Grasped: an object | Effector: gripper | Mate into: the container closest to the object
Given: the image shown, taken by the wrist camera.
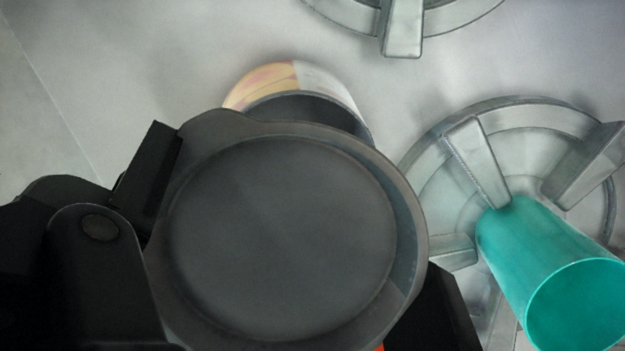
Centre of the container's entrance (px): x=297, y=173
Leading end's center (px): x=281, y=244
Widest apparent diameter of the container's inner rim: 159 px
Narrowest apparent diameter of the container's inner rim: 146 px
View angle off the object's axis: 29°
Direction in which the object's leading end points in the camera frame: [-0.08, -0.38, 0.92]
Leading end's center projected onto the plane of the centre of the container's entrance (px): x=272, y=137
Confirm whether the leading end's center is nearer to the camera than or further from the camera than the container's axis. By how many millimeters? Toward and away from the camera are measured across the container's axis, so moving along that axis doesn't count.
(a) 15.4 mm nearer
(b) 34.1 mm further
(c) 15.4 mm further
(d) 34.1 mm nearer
a
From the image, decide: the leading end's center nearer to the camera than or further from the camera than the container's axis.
Nearer
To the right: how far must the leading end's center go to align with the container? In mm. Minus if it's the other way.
7.3
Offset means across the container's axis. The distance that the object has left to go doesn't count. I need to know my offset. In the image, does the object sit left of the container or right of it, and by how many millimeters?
Left of it, 7.3 mm
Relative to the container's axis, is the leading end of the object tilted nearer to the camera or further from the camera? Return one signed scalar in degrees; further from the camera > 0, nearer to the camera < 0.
0
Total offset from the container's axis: 17.1 mm
